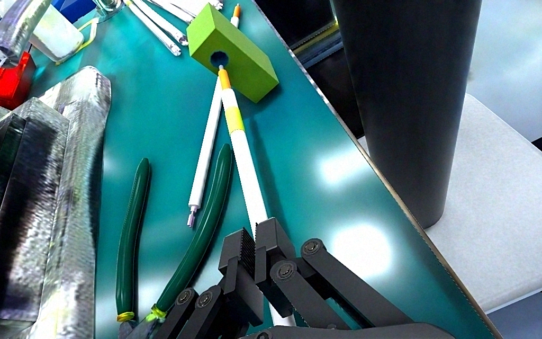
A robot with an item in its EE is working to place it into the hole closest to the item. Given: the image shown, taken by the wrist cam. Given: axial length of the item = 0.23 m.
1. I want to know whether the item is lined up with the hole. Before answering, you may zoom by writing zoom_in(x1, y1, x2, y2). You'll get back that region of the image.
zoom_in(170, 20, 270, 120)
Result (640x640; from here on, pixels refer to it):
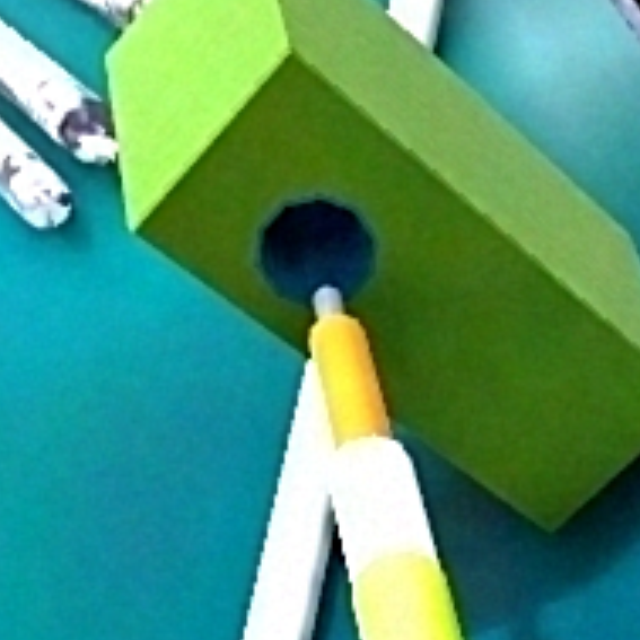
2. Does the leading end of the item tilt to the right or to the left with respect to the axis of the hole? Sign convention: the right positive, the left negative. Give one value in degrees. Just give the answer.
0
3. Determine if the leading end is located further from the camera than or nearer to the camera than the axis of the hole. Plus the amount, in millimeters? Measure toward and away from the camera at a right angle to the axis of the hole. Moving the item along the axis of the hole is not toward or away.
further, 4 mm
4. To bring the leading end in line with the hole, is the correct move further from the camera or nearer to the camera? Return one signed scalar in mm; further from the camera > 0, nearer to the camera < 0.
-4
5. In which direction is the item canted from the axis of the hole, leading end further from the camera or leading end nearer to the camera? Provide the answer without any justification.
nearer
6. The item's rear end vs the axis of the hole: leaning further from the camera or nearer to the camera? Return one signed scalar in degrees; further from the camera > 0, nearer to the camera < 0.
4
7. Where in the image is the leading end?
[326, 296]
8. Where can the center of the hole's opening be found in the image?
[316, 252]
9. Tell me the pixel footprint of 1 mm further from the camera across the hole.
9.5
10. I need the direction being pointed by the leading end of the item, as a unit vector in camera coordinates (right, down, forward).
[-0.24, -0.81, 0.54]
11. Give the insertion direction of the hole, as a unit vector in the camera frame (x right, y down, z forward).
[-0.24, -0.77, 0.60]
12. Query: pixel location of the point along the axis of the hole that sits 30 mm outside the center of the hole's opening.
[362, 441]
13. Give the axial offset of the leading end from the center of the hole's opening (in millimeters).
1 mm
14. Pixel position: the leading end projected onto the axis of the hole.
[318, 260]
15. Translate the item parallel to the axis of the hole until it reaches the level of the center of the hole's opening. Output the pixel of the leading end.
[324, 287]
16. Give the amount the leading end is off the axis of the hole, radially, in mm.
4 mm
